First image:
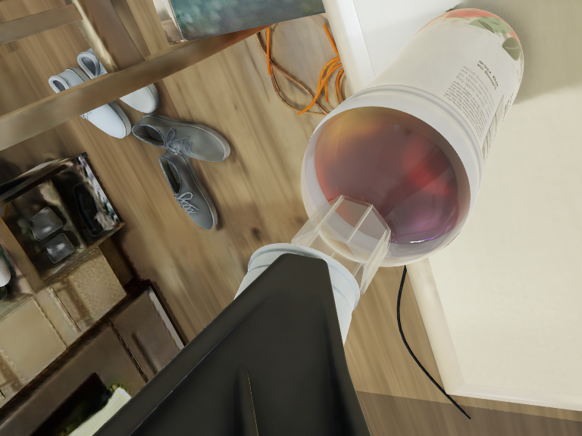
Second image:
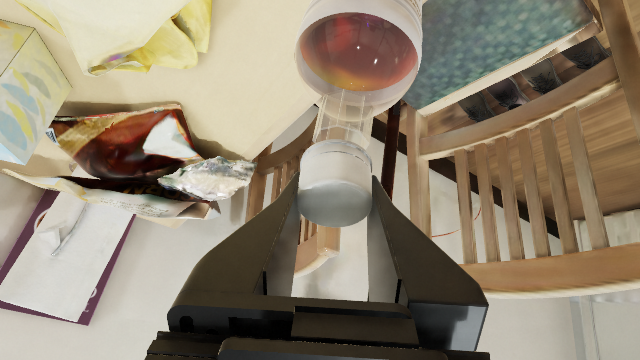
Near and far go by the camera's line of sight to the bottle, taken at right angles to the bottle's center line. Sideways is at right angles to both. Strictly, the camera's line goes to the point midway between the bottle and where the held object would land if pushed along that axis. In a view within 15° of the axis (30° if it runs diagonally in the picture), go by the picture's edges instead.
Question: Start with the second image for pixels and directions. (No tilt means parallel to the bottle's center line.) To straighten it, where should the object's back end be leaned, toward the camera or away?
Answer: It should be leaned away from the camera.
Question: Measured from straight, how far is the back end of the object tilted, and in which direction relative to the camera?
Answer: 15°, toward the camera
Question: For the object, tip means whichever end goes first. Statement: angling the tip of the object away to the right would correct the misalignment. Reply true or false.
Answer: true
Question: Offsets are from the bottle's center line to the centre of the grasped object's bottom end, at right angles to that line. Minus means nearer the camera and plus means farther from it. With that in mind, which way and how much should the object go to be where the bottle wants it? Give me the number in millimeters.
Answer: -3.2 mm
